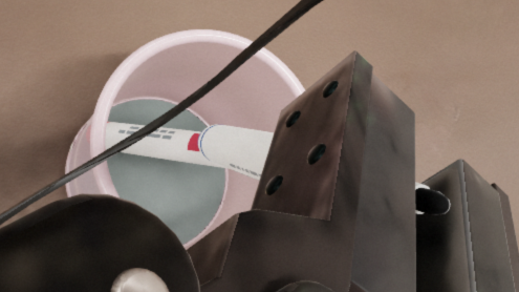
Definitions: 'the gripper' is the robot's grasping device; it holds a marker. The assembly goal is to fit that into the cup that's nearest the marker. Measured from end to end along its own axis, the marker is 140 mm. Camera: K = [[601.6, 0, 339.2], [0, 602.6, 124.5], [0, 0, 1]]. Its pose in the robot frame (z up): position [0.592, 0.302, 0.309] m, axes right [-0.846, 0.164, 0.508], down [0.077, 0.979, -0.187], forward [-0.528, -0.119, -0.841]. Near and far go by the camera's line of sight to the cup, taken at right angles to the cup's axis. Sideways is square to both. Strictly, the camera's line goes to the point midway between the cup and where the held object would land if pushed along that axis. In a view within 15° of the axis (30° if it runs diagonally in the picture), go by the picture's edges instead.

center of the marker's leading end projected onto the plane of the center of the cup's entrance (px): (211, 142)
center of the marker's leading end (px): (212, 141)
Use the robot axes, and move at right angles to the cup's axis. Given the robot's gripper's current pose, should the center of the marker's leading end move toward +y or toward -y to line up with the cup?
+y
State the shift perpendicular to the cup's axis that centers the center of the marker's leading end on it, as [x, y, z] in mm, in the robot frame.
[-3.1, 0.7, 0.0]
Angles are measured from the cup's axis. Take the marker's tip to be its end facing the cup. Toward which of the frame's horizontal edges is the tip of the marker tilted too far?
Toward the top edge
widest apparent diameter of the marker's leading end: 32 px
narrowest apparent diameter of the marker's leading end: 30 px
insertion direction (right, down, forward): [-0.51, 0.19, 0.84]
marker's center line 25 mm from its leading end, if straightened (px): (237, 129)
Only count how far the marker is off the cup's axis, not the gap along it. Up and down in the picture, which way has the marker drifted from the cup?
Up
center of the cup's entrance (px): (219, 143)
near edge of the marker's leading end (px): (198, 148)
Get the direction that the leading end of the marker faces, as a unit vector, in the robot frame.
[-0.09, -0.23, -0.97]
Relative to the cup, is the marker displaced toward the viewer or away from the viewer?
Toward the viewer
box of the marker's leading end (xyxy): [197, 126, 228, 157]
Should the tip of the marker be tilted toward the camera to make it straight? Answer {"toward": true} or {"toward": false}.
{"toward": true}
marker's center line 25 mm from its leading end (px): (232, 147)
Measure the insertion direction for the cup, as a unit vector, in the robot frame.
[0.00, 0.00, -1.00]
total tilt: 14°
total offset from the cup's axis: 3.2 mm
